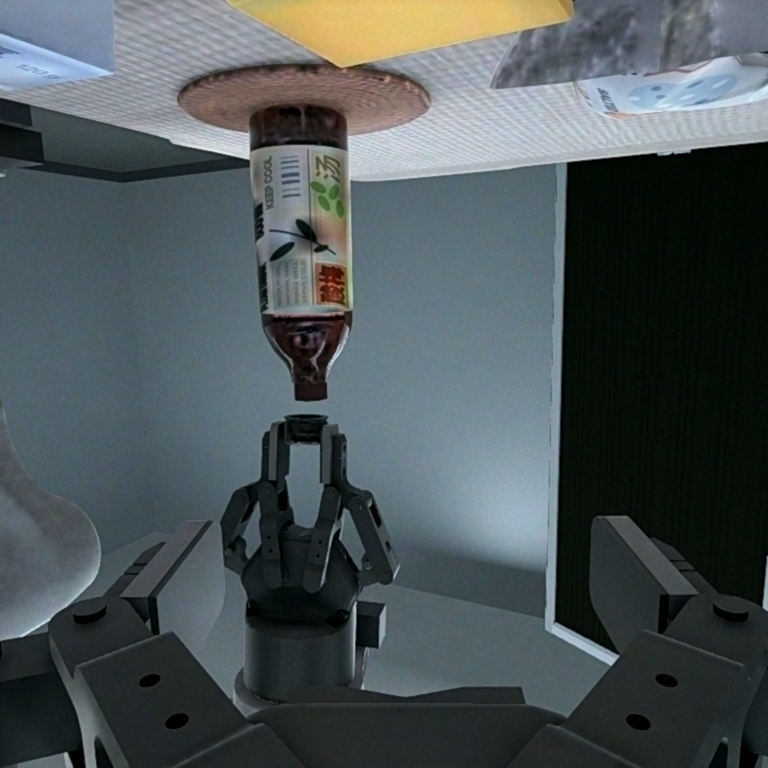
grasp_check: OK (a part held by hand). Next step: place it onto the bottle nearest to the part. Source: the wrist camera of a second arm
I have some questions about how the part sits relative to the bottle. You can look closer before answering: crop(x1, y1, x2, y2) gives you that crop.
crop(260, 380, 360, 480)
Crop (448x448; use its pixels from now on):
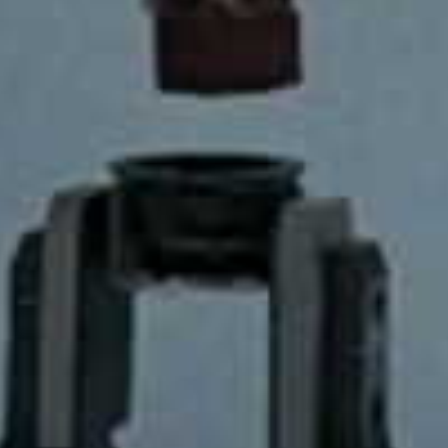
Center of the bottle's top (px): (228, 82)
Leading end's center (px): (207, 163)
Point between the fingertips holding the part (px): (201, 242)
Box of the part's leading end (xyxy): [107, 152, 305, 176]
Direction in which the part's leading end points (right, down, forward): [0.02, -1.00, -0.07]
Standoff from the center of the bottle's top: 9.4 mm
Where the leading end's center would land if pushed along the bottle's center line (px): (204, 102)

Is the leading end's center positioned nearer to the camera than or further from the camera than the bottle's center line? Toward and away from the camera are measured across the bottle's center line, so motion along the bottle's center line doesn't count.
Nearer

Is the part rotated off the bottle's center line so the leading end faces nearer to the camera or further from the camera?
Further

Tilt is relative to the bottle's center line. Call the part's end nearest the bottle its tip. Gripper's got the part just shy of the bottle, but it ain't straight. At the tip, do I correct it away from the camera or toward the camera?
Toward

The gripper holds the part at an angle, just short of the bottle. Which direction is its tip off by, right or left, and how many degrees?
Right, 3.0 degrees

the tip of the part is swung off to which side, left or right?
right
